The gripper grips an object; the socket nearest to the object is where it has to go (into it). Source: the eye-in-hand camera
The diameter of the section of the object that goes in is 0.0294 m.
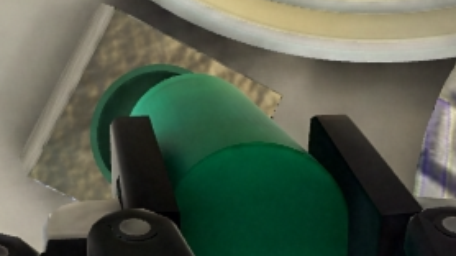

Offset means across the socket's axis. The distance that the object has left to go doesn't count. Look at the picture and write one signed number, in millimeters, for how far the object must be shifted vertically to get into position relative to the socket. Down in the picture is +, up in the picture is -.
+5 mm

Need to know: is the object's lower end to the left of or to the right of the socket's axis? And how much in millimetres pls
0 mm

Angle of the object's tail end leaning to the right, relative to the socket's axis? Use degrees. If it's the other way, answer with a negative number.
-6

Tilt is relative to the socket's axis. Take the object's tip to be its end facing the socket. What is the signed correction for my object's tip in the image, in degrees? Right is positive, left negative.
-6°

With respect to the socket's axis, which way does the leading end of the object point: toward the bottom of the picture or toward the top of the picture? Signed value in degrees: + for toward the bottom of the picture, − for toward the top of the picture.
-3

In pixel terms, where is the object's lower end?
[192, 140]

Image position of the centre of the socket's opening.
[159, 133]

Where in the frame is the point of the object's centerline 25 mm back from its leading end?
[215, 173]

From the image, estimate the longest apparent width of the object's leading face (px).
138

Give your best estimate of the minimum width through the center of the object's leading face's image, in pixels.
132

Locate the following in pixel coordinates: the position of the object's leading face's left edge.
[124, 139]

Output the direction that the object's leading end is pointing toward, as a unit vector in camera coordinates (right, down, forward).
[0.01, -0.12, 0.99]

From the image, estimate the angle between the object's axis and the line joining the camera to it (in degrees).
17

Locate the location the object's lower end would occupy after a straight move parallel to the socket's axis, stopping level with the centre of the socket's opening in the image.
[158, 115]

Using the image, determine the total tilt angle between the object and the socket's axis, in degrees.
7
